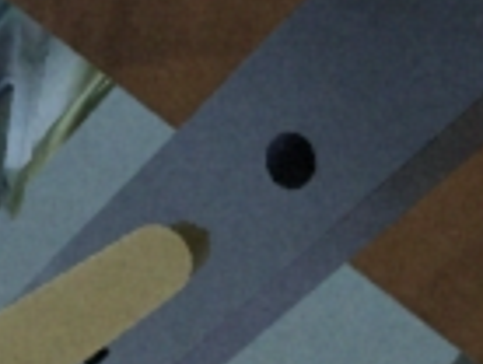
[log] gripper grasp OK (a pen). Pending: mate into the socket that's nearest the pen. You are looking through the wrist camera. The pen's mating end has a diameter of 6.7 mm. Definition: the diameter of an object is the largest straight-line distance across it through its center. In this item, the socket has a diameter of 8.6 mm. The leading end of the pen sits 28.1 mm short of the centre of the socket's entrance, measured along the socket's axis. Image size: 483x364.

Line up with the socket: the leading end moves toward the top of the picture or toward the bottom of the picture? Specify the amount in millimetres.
up, 7.3 mm

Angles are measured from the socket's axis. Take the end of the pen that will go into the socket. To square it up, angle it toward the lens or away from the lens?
Toward the lens

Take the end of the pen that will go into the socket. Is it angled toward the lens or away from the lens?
Away from the lens

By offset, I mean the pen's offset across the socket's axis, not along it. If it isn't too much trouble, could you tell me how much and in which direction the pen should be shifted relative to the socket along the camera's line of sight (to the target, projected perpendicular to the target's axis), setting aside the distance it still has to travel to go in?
2.6 mm away from the camera

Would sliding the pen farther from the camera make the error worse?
No

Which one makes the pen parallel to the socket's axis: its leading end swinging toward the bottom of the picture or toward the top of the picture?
down

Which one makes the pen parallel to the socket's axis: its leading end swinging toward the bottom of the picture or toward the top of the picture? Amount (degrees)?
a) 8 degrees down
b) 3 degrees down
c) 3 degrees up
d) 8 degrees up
a
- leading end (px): [205, 233]
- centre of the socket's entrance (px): [290, 160]
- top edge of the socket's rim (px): [284, 131]
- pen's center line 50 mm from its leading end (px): [29, 352]
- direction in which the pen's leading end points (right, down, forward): [0.40, -0.25, 0.88]
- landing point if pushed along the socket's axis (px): [316, 206]
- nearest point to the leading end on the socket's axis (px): [177, 183]
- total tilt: 15 degrees
